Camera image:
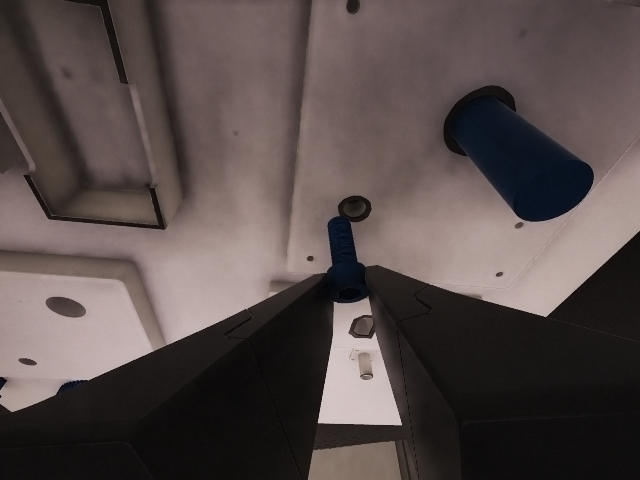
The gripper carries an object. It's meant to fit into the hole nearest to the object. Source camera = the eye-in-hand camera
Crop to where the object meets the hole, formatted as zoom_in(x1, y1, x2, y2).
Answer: zoom_in(280, 180, 410, 310)
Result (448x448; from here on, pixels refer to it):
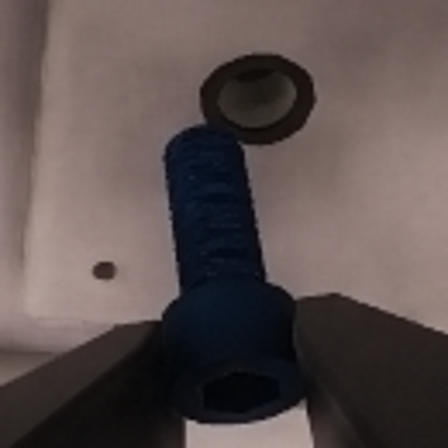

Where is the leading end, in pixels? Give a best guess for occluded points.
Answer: [202, 151]

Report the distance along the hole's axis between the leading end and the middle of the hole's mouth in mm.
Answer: 11 mm

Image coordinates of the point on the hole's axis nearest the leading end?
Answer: [268, 161]

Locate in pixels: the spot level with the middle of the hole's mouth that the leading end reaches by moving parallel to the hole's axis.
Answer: [196, 92]

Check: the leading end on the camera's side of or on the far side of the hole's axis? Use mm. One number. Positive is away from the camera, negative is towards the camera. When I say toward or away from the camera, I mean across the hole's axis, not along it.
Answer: -3

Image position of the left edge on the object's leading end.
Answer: [163, 158]

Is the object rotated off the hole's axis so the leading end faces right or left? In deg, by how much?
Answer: Left, 1.5°

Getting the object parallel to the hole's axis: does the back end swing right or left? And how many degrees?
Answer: Left, 1.5°

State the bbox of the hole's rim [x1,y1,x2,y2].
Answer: [218, 68, 297, 132]

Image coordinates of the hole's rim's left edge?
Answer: [218, 107]

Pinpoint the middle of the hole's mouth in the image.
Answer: [257, 101]

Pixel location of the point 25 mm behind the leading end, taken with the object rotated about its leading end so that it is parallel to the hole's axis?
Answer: [222, 334]

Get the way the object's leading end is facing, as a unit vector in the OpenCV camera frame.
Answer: [-0.08, -0.79, 0.61]

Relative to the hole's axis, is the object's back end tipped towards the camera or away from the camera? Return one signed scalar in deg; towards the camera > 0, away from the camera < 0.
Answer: -10.5

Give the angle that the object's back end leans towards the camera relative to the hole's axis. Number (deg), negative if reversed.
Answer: -10.5

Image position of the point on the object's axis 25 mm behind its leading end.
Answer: [235, 363]

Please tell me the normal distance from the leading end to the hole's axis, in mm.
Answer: 7 mm

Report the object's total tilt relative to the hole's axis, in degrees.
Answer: 10.6°
